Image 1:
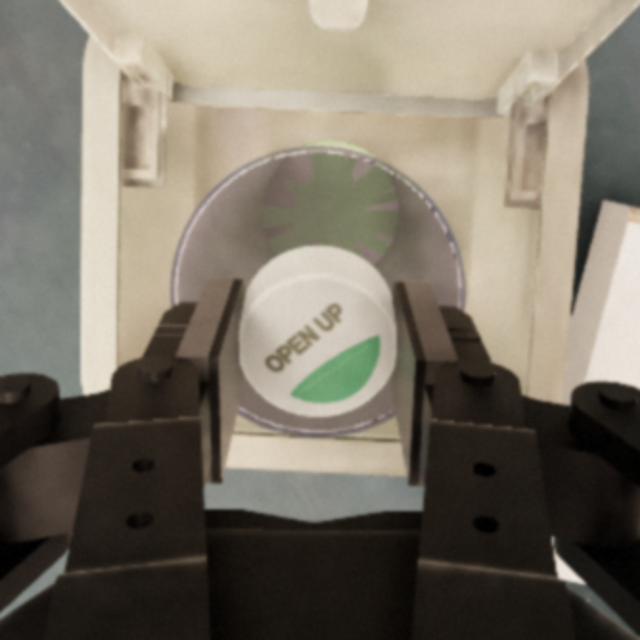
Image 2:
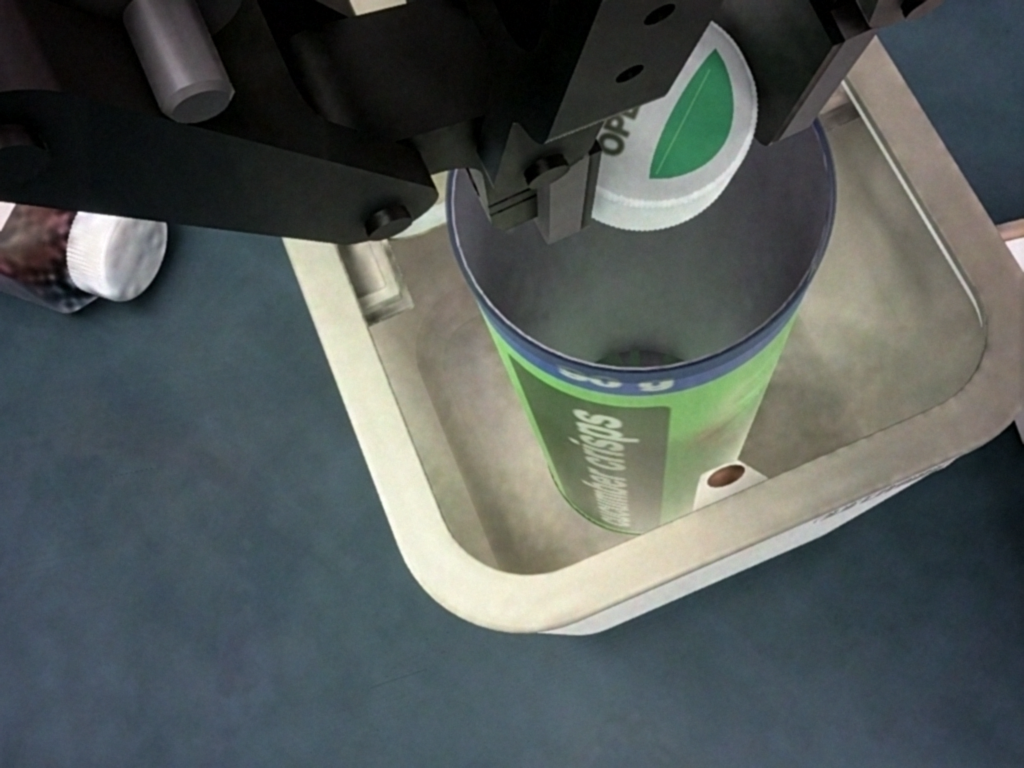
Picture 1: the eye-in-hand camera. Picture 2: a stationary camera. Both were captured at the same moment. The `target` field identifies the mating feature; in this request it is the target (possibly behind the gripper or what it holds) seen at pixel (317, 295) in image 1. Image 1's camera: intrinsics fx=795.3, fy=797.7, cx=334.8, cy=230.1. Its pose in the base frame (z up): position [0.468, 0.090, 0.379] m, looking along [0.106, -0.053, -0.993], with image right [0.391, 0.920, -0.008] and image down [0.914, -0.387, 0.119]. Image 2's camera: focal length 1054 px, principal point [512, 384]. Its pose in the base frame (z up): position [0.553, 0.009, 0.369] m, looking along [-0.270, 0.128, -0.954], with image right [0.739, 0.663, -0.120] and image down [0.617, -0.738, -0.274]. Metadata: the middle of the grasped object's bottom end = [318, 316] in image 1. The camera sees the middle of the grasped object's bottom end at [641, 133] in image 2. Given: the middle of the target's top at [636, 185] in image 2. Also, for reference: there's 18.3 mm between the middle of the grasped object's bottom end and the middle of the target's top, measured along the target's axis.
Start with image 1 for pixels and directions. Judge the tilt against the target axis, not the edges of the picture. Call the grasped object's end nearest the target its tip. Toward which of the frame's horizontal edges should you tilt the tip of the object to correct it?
Toward the bottom edge
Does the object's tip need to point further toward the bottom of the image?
Yes
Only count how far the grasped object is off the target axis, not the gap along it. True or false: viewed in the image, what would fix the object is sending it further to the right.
False
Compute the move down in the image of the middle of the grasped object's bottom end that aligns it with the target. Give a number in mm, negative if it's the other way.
-0.5
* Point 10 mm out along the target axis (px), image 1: [316, 305]
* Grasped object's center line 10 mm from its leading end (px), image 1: [317, 339]
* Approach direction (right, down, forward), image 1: [0.01, -0.12, 0.99]
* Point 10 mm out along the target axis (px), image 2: [636, 158]
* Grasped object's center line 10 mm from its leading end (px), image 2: [649, 111]
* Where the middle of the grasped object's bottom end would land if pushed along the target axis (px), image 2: [641, 186]
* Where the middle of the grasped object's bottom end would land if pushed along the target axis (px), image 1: [320, 298]
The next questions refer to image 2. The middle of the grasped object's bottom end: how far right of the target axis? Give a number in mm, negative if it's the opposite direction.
+0.9
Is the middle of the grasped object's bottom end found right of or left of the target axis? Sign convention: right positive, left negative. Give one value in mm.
+0.9
